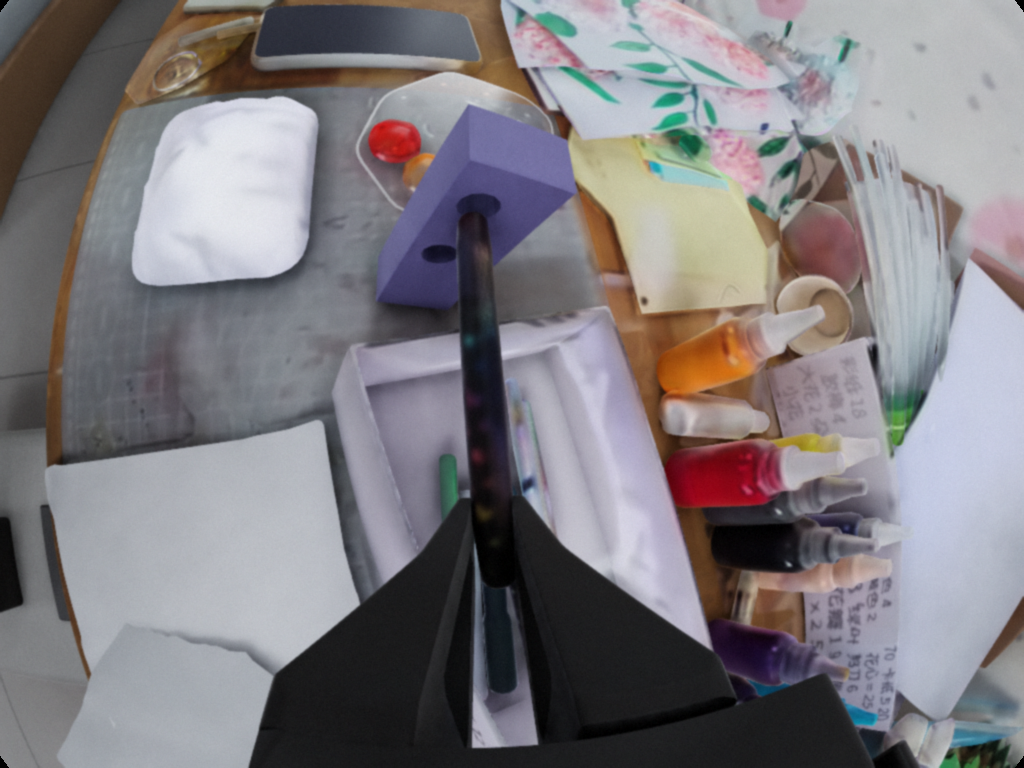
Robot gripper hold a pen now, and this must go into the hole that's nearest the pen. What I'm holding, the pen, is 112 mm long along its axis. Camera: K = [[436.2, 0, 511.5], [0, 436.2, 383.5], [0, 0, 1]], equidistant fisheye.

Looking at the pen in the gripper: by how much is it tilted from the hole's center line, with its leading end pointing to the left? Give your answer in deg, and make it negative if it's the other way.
1

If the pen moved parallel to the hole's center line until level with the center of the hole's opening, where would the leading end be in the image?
(472, 214)

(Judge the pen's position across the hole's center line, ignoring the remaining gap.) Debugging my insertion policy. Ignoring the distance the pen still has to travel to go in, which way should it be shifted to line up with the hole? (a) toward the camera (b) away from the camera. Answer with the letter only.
a

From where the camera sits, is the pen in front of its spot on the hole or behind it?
behind

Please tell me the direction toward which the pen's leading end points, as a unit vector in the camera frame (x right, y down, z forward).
[-0.09, -0.97, 0.22]

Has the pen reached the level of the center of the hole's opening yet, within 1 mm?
yes

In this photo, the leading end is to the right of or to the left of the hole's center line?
left

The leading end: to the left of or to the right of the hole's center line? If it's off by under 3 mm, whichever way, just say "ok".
ok

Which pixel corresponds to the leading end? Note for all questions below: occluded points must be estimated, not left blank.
(472, 216)

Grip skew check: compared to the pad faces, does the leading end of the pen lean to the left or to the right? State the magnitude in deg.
2° left

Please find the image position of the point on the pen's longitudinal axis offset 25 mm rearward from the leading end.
(476, 284)

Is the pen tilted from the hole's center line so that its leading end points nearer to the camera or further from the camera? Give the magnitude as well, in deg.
0°

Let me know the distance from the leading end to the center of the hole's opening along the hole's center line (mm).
0

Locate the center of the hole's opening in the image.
(478, 206)

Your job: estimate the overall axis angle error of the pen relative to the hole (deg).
1
